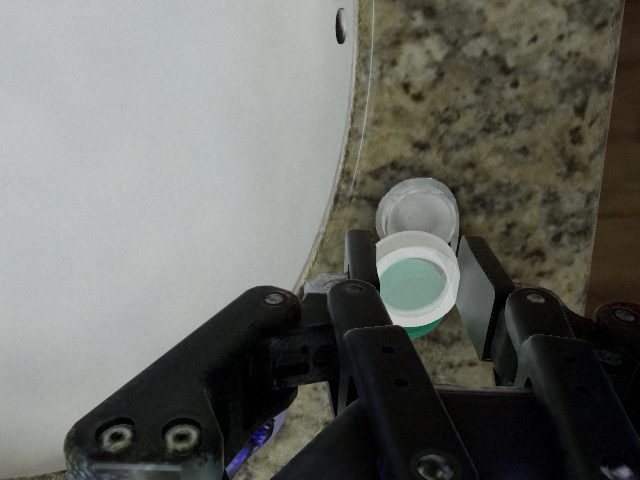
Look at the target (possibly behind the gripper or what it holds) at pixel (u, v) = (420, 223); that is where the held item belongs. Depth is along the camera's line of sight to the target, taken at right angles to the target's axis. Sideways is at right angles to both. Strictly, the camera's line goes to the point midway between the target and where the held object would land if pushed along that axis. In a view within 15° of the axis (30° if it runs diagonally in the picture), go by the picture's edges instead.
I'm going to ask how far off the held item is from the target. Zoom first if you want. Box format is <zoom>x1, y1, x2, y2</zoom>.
<zoom>240, 150, 490, 400</zoom>
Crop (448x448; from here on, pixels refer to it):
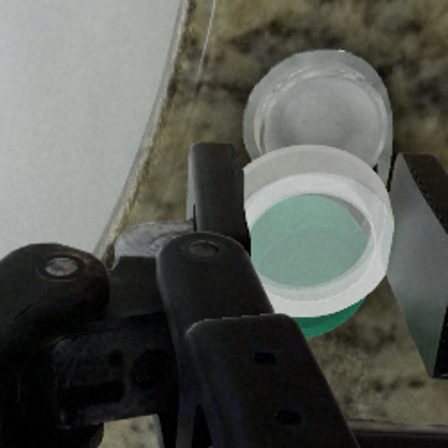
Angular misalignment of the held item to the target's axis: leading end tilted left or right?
right
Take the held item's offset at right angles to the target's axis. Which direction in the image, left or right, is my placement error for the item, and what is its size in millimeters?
Left, 12.5 mm
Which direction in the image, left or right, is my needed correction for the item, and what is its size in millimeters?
Right, 12.5 mm
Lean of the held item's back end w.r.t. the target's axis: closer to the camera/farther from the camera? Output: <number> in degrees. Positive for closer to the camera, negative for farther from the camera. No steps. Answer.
-2
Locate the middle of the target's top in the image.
(324, 132)
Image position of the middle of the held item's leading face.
(302, 222)
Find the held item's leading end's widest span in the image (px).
178 px
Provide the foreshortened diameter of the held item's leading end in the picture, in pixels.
149 px
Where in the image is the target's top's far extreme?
(354, 182)
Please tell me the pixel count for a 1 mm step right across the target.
4.9
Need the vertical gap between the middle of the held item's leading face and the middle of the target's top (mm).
28.7 mm
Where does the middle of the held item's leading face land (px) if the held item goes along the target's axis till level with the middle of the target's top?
(270, 162)
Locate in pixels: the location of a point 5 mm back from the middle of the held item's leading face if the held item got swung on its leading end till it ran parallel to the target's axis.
(309, 234)
